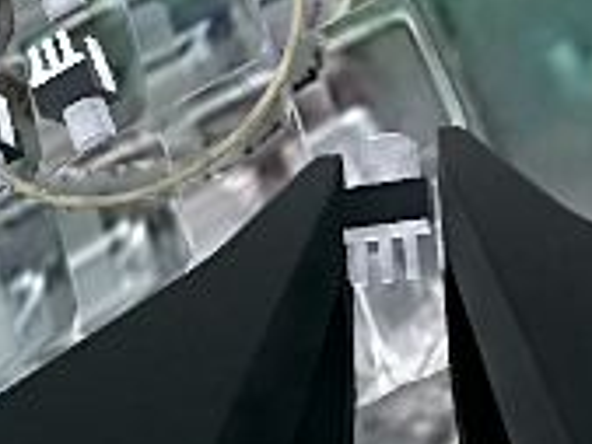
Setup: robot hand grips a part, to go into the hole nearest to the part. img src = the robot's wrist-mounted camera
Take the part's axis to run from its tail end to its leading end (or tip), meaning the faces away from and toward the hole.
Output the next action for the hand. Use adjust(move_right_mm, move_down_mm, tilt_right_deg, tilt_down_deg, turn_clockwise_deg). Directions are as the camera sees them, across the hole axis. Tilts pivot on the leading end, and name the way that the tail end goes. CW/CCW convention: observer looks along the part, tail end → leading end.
adjust(1.1, 1.1, -1, 1, 0)
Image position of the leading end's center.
(404, 229)
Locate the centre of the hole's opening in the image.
(435, 259)
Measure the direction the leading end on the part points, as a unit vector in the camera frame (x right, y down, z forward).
[0.24, 0.29, 0.93]
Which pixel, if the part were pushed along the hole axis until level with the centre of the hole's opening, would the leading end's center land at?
(426, 250)
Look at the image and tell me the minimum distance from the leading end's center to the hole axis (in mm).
1.6
